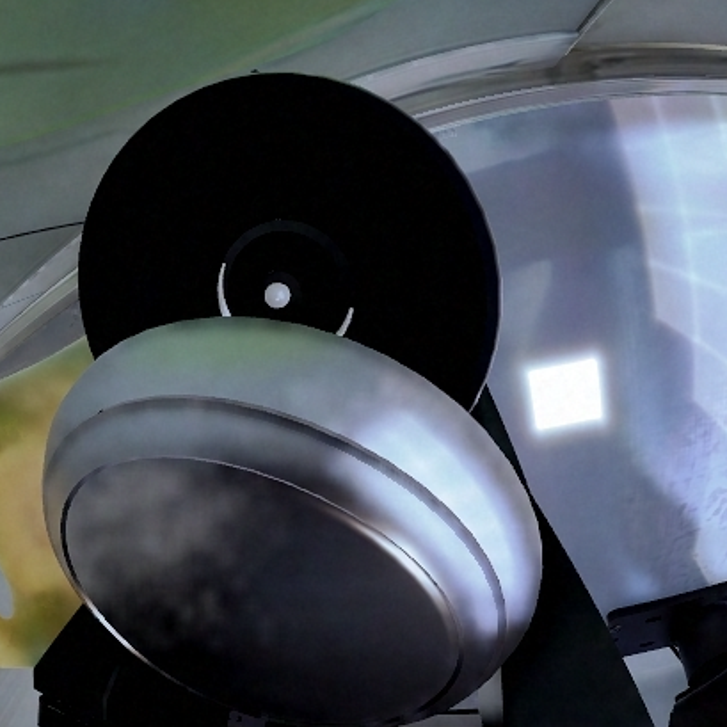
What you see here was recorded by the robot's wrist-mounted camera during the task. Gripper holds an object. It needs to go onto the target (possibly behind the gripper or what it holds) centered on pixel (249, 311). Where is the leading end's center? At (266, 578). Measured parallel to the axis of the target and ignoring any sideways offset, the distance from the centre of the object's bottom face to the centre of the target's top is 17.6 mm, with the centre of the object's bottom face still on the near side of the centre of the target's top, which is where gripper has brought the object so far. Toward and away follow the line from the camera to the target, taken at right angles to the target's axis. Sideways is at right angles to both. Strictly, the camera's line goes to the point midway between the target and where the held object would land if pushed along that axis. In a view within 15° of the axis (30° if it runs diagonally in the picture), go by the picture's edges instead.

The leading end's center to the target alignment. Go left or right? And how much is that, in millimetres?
21.9 mm left
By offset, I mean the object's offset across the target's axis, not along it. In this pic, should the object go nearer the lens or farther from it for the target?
Nearer
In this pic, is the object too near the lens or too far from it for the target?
Too far
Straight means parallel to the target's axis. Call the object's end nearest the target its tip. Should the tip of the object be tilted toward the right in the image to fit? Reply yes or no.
yes
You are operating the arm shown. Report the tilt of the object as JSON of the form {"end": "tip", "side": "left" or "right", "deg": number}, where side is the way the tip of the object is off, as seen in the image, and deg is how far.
{"end": "tip", "side": "left", "deg": 2}
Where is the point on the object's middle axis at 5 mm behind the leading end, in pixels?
(252, 609)
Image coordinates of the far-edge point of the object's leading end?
(181, 649)
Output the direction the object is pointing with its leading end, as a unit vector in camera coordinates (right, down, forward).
[0.20, -0.51, 0.84]
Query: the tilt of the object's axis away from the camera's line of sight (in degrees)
53
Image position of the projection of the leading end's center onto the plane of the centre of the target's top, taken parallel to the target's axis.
(307, 493)
